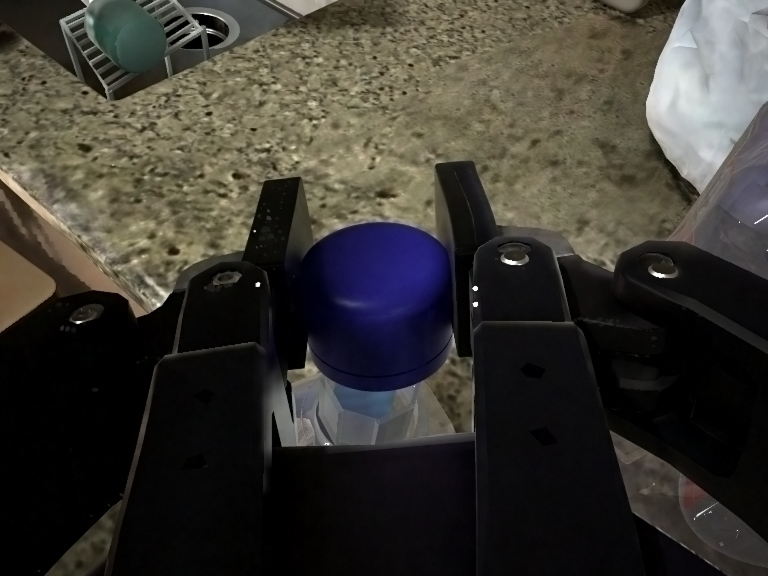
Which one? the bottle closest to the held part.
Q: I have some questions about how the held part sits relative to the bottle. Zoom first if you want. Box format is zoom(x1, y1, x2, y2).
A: zoom(260, 170, 580, 490)
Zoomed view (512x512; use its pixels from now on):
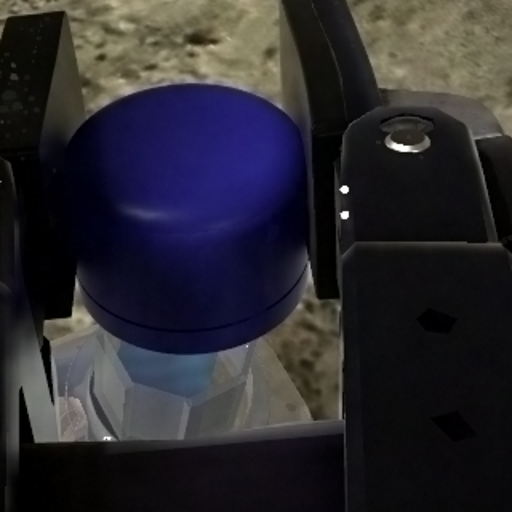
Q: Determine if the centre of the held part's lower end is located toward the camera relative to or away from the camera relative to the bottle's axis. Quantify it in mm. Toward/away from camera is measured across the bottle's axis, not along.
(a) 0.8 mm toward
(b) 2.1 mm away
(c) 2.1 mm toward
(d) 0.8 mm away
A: c
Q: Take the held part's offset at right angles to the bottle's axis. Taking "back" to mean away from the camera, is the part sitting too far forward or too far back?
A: too far forward
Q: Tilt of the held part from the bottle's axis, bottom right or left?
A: Right
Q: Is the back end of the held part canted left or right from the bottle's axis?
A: Left
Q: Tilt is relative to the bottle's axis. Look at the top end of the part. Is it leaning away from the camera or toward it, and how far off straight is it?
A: Away from the camera, 12.8 degrees
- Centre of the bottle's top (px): (179, 331)
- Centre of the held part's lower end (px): (193, 270)
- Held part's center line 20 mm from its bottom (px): (183, 142)
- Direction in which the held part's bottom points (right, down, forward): [0.06, 0.79, 0.61]
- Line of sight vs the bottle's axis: 30.1 degrees
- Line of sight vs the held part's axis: 47.4 degrees
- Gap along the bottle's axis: 19.2 mm
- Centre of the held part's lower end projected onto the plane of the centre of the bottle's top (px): (180, 344)
